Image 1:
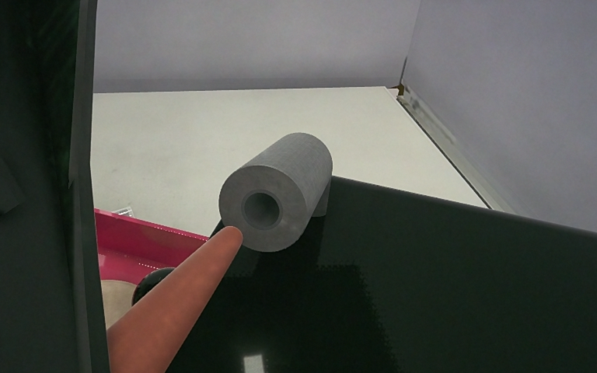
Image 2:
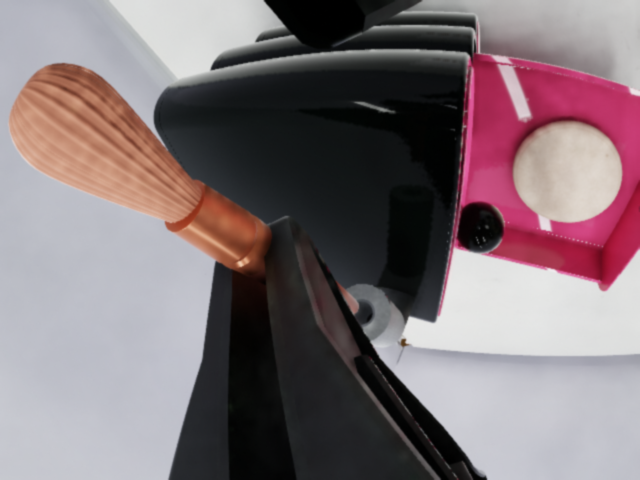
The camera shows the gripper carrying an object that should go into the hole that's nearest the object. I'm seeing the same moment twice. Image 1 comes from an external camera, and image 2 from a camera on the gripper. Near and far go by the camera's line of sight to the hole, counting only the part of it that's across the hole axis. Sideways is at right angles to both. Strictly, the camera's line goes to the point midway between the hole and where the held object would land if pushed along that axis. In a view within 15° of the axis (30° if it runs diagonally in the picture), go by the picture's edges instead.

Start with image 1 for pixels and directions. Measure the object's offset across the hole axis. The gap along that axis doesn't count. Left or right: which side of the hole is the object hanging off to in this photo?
left

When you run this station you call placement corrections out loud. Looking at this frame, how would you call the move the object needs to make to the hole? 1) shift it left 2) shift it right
2
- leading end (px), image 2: x=352, y=307
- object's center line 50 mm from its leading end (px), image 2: x=298, y=276
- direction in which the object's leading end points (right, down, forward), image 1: [0.20, -0.30, 0.93]
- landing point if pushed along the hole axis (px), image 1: x=257, y=208

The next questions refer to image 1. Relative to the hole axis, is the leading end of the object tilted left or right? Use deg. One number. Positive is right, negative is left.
-1

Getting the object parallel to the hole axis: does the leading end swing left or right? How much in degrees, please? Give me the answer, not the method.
right, 1°
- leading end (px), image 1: x=233, y=235
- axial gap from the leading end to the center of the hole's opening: 20.2 mm
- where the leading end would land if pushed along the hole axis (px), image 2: x=364, y=314
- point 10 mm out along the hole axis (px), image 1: x=251, y=222
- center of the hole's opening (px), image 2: x=361, y=313
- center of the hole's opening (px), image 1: x=261, y=210

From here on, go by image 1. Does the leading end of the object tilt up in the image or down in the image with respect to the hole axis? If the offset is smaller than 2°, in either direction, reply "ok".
ok
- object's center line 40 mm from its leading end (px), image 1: x=149, y=333
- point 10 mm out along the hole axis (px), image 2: x=355, y=309
